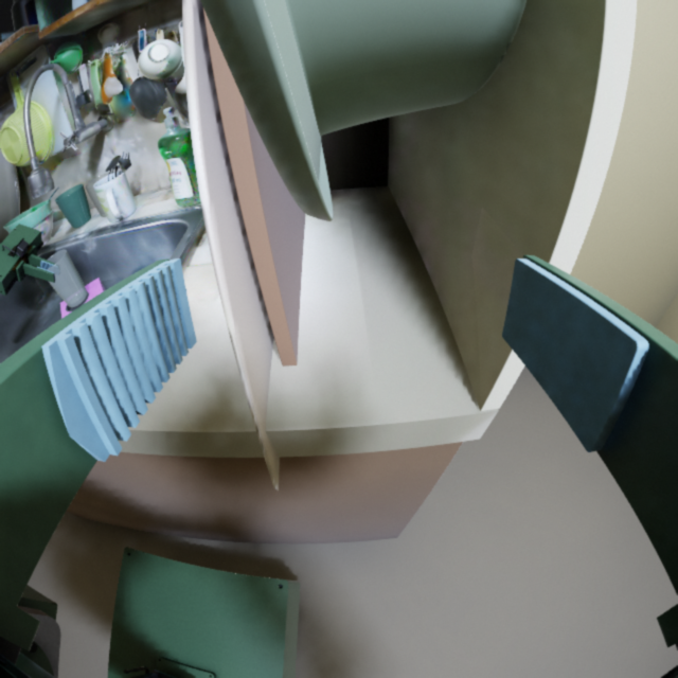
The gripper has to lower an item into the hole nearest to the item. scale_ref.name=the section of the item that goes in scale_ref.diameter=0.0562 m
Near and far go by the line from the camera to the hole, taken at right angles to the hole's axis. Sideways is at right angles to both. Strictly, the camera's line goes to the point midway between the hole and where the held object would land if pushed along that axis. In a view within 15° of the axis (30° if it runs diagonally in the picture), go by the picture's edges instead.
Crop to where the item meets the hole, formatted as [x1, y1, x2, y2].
[10, 210, 120, 320]
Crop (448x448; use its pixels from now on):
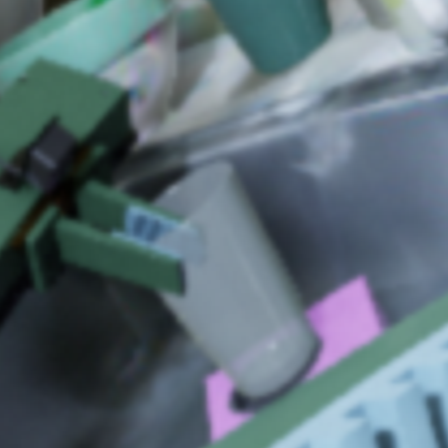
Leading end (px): (280, 364)
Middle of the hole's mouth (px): (275, 372)
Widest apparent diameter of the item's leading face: 93 px
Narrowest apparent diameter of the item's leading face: 37 px
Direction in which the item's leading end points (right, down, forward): [0.08, 0.66, 0.75]
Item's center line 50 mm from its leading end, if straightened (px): (236, 293)
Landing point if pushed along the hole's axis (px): (283, 368)

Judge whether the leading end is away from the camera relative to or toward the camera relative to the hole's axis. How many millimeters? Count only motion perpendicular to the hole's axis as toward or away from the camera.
Unclear from this view: somewhere between 19.0 mm toward and 5.0 mm away. A closer look or another angle would help.

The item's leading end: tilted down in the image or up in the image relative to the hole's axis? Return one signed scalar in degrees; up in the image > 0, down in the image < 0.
+2

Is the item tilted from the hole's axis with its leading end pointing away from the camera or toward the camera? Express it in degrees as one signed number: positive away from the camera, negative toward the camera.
-1

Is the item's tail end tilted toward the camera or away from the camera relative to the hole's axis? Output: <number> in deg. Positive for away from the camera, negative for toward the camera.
+1
